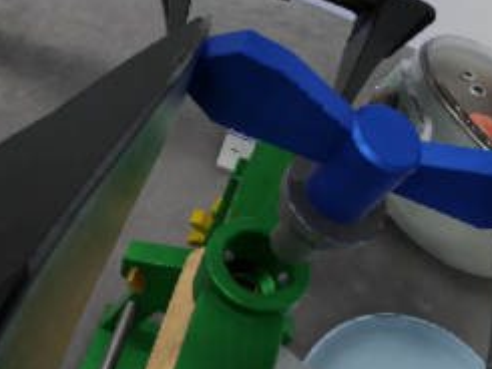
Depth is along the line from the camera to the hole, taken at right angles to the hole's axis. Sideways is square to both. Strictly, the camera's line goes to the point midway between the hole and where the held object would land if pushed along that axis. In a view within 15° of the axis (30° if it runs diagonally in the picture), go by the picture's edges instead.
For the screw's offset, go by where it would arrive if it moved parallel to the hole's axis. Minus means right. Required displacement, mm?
4.7 mm

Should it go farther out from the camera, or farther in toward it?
Farther in toward the camera, 3.5 mm.

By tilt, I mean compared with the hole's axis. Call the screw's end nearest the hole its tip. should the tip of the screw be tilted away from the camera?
no
